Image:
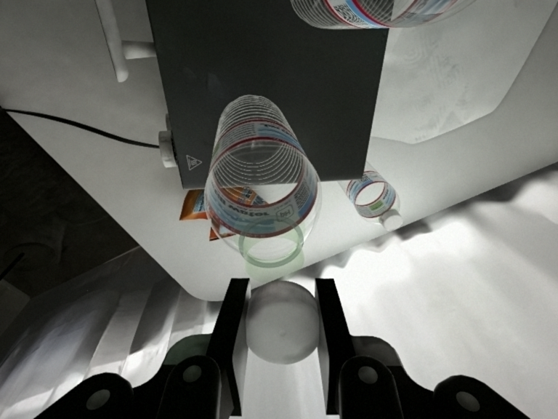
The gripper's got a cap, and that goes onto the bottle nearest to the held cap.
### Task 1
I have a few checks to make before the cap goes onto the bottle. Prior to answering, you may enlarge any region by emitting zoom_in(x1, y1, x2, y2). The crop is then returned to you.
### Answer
zoom_in(180, 190, 390, 400)
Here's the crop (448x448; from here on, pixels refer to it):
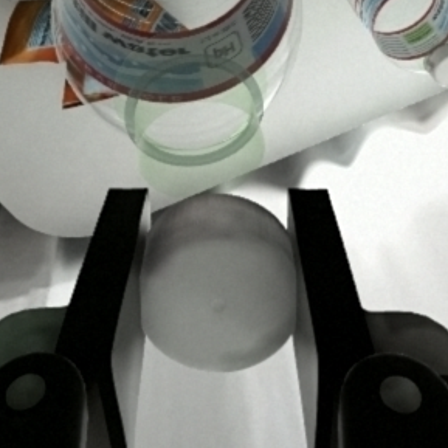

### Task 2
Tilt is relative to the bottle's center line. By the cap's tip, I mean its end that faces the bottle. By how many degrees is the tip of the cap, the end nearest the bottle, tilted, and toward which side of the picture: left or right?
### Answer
6° to the right

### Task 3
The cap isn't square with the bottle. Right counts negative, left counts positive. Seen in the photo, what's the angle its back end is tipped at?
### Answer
6°

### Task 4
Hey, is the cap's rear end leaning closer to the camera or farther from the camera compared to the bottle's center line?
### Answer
closer

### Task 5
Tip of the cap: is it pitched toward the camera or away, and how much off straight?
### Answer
Away, 19°

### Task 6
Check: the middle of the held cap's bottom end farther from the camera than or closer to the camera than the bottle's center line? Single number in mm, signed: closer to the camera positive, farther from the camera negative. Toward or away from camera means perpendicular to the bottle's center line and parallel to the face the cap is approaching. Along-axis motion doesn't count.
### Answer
-13

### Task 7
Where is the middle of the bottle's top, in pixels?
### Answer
(195, 115)

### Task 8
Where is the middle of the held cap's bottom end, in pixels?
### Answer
(218, 263)

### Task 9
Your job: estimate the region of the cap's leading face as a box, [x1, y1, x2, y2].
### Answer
[141, 193, 296, 329]

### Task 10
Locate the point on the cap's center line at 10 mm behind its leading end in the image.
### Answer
(218, 301)

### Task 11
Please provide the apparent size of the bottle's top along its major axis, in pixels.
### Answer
140 px

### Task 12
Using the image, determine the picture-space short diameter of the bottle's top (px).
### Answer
107 px

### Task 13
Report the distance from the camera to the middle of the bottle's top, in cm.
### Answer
12.0 cm

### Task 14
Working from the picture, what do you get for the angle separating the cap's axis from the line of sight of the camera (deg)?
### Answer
34°

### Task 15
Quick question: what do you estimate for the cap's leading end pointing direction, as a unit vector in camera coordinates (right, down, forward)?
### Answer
[0.02, -0.24, 0.97]

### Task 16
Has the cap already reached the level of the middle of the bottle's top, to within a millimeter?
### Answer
no

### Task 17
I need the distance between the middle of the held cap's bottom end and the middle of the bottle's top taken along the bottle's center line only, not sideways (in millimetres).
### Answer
26 mm

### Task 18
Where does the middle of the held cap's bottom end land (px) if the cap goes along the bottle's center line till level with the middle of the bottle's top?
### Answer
(202, 161)
